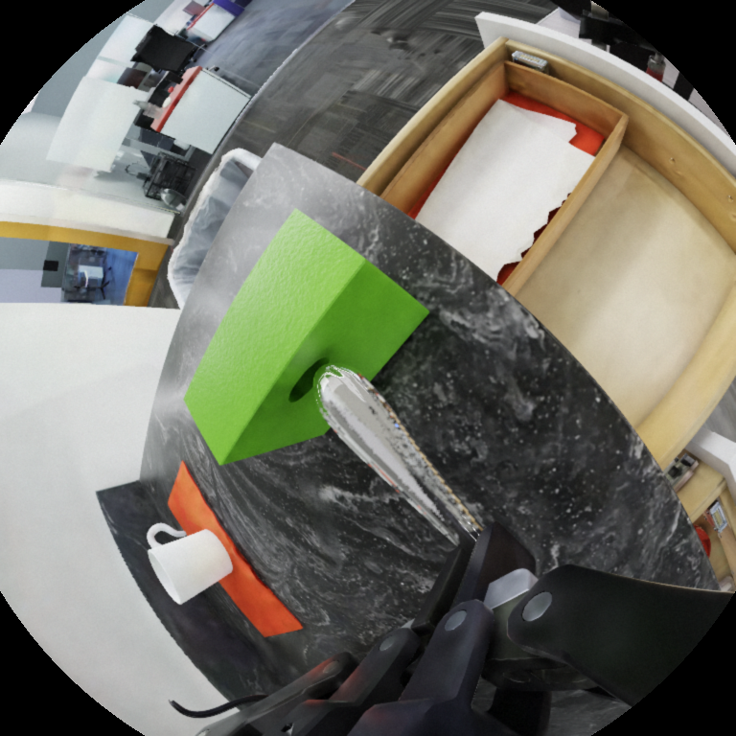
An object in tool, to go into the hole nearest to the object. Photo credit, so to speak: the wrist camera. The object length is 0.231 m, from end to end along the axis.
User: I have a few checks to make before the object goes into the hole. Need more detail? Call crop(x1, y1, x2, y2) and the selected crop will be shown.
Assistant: crop(220, 280, 490, 550)
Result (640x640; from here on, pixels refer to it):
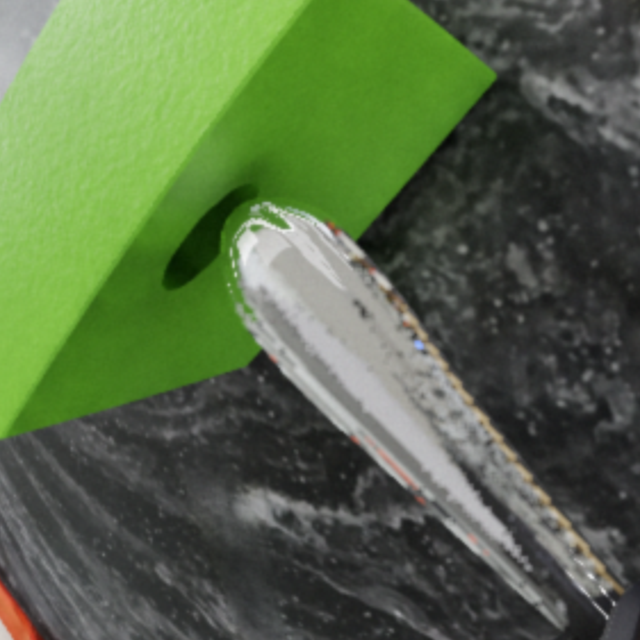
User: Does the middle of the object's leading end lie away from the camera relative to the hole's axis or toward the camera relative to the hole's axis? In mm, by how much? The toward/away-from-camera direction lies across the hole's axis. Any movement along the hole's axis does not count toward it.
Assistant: toward, 7.1 mm
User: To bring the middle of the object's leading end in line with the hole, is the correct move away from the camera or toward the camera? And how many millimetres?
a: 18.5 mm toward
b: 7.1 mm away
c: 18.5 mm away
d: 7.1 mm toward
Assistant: b
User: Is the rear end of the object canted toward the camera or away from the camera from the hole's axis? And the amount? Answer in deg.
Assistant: toward, 1°
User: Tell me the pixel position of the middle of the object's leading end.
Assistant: (235, 212)
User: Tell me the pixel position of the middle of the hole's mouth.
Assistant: (209, 239)
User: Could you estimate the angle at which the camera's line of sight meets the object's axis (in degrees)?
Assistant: 64°
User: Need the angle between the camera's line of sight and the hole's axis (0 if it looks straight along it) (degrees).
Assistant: 66°
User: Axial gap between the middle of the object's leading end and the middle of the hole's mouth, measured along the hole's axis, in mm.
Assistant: 2.8 mm
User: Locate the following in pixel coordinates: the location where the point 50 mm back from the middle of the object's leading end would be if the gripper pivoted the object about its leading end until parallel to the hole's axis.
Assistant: (464, 462)
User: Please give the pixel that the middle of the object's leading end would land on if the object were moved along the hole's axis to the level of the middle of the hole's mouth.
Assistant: (224, 200)
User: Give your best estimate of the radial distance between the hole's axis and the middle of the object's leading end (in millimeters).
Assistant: 9.2 mm
